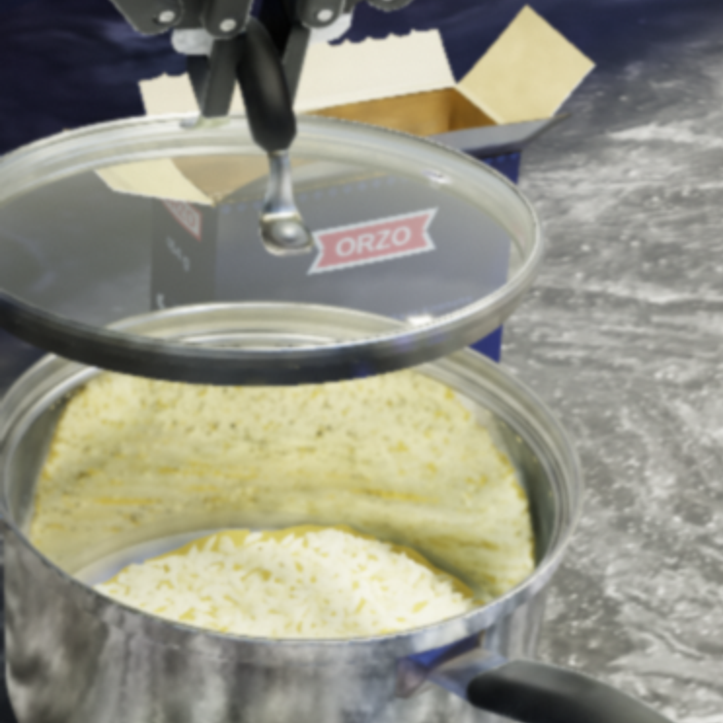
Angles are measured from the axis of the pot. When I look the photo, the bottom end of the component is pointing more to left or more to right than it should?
right
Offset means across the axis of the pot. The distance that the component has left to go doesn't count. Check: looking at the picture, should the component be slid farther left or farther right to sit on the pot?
Farther right
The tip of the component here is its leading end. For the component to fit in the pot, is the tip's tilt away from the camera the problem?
No
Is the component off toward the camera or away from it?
toward
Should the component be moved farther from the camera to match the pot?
Yes
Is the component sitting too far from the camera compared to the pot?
No
